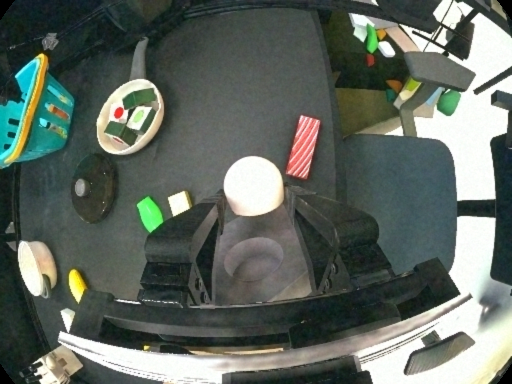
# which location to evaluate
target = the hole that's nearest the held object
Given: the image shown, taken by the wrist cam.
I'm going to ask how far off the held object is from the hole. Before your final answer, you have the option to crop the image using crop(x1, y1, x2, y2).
crop(160, 130, 390, 360)
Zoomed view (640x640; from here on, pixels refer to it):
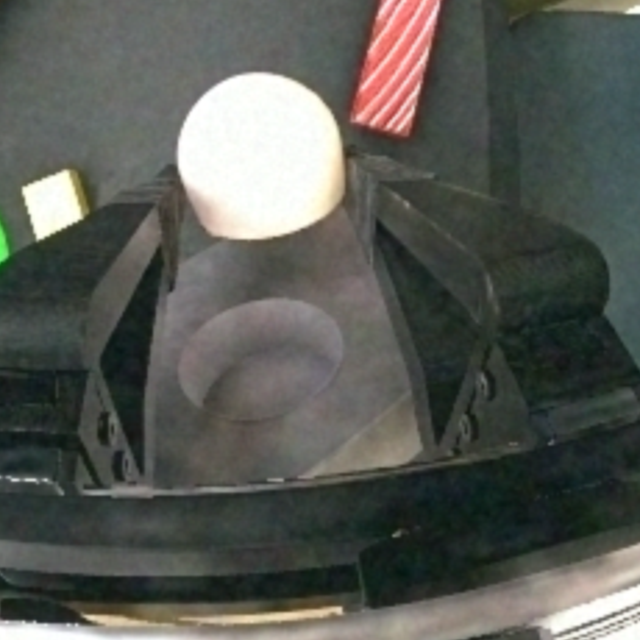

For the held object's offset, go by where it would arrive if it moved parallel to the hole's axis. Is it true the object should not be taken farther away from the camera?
Yes

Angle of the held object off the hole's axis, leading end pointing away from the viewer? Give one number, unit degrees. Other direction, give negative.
-1

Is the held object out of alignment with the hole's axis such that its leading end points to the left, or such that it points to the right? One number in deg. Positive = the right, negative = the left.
0

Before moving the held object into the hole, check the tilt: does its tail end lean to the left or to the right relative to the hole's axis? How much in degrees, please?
0°

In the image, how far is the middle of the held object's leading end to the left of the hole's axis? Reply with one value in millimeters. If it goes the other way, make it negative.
-12.7

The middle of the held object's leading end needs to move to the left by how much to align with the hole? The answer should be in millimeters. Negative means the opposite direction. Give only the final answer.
12.7

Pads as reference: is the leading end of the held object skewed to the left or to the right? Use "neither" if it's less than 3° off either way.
Right
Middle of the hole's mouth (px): (259, 353)
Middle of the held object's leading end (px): (271, 201)
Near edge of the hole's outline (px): (273, 416)
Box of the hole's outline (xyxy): [178, 298, 342, 419]
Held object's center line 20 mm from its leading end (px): (253, 126)
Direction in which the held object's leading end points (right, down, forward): [0.21, 0.88, 0.43]
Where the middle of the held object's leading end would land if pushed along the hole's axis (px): (293, 290)
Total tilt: 1°
